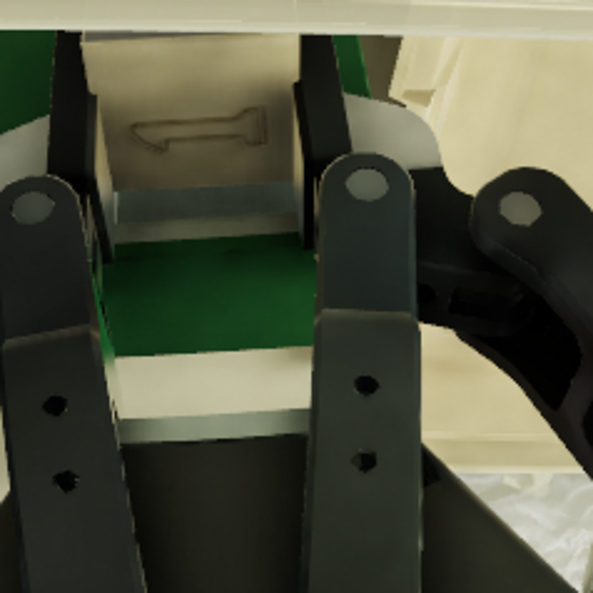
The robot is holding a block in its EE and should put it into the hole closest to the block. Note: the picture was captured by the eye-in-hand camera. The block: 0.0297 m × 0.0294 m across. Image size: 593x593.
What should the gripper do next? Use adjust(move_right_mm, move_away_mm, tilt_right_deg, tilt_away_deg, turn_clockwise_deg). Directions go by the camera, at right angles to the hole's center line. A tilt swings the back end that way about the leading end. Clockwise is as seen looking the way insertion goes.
adjust(-0.3, -1.7, 0, 1, 0)
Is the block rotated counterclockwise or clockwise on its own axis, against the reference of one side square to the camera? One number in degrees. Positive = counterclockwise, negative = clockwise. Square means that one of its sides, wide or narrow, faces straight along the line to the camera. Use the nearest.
-2.5
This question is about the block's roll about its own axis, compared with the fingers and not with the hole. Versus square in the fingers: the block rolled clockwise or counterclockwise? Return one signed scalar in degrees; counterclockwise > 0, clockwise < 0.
-1.3
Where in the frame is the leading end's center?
(201,120)
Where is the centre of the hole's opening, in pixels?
(201,142)
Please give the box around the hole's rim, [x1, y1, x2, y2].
[99, 69, 310, 224]
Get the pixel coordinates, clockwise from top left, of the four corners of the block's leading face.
(114,64), (286,54), (300,184), (107,194)
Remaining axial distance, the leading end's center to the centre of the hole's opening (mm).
3.1 mm
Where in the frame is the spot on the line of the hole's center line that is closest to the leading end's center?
(200,128)
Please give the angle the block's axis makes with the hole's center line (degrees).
0.7°
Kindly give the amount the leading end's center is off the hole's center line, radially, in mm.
1.8 mm
